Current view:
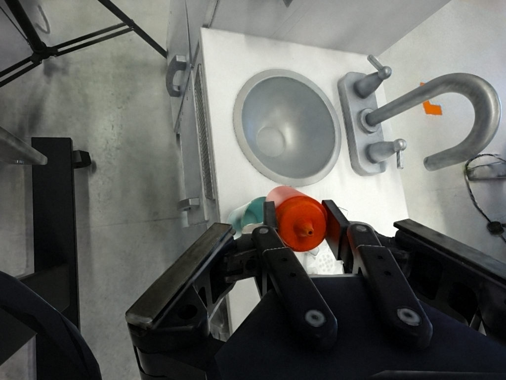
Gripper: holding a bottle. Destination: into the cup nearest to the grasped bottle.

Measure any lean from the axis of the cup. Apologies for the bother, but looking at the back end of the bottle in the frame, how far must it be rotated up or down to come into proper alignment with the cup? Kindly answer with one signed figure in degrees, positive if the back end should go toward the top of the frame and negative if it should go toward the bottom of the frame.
+11°
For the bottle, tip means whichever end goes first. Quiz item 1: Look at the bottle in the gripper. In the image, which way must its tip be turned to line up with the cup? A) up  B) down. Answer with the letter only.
B
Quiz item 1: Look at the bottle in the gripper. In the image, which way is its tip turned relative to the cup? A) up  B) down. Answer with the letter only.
A
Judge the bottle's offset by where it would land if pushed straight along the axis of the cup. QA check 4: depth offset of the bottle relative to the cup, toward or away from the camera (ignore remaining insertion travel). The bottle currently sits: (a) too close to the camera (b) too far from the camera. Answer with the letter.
b
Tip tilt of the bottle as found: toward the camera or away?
As found, the tip is tilted 23° away from the camera.
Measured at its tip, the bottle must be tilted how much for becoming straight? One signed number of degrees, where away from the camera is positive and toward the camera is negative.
-23°
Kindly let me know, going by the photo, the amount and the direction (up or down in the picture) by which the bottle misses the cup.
Up, 13.6 mm
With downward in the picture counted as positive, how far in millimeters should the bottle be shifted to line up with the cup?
+13.6 mm
